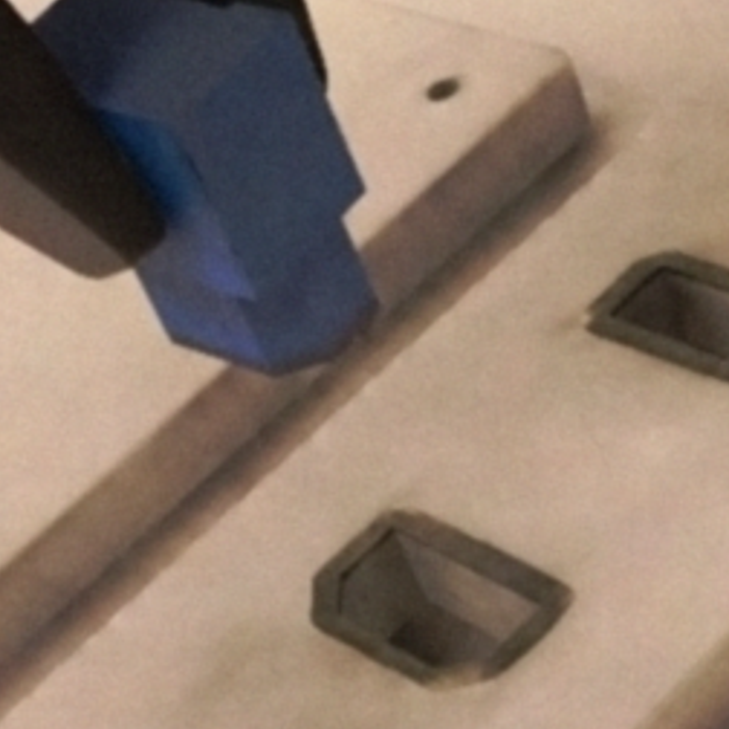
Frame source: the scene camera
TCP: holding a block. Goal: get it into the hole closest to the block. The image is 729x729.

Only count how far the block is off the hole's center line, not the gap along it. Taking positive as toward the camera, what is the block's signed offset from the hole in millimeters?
-1.5 mm
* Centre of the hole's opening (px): (425, 601)
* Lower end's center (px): (259, 321)
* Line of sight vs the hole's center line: 47 degrees
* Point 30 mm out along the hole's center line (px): (298, 332)
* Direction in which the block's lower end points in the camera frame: [0.37, 0.67, 0.64]
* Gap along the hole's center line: 31.3 mm
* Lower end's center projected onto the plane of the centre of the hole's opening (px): (395, 601)
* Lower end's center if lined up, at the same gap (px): (291, 319)
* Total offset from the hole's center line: 2.7 mm
